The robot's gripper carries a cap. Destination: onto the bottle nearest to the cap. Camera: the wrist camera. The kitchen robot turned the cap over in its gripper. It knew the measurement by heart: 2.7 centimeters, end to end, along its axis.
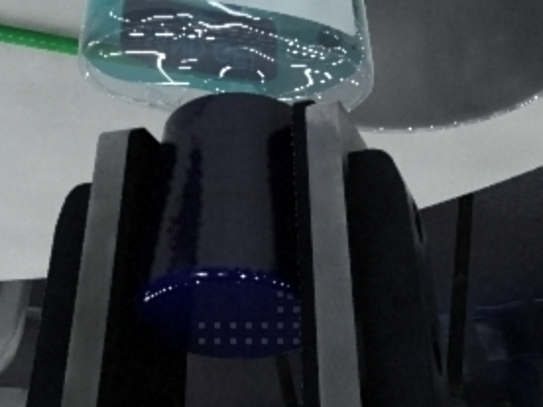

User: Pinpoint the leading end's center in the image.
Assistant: (240, 138)

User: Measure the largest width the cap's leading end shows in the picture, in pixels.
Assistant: 155

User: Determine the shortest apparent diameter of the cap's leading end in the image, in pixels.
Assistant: 91

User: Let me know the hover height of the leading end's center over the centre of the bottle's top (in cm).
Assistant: 0.60

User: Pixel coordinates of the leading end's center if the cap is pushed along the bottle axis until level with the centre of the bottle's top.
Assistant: (239, 102)

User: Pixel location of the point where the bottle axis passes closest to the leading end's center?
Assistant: (230, 140)

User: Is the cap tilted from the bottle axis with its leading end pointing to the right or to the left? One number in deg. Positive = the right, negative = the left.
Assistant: 4

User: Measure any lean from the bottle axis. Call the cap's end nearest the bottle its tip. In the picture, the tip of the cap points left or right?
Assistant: right

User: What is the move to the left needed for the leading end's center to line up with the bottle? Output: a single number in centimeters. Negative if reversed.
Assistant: 0.15

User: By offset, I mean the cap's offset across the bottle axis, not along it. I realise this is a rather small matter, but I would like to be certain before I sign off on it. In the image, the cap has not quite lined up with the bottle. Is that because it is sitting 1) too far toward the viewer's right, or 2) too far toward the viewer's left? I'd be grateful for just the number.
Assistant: 1

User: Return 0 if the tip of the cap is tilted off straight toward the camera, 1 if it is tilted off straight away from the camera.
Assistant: 1

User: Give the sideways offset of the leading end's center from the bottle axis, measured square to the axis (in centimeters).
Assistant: 0.16
